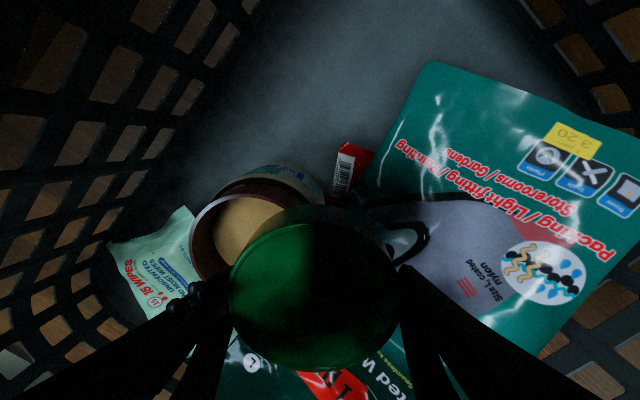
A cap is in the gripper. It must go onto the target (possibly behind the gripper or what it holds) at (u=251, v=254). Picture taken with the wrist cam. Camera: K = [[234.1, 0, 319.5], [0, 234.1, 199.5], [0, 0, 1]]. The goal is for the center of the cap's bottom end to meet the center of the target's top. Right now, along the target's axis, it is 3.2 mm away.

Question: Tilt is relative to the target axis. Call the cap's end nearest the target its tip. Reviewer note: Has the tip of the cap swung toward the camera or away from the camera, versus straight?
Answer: The tip has swung 2° away from the camera.

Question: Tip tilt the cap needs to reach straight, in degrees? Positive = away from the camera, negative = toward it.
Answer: -2°

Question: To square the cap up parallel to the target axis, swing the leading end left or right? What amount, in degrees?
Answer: 0°
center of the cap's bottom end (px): (315, 274)
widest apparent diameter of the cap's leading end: 147 px
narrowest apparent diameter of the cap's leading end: 129 px
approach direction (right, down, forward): [0.03, -0.29, 0.95]
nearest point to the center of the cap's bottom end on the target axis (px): (249, 258)
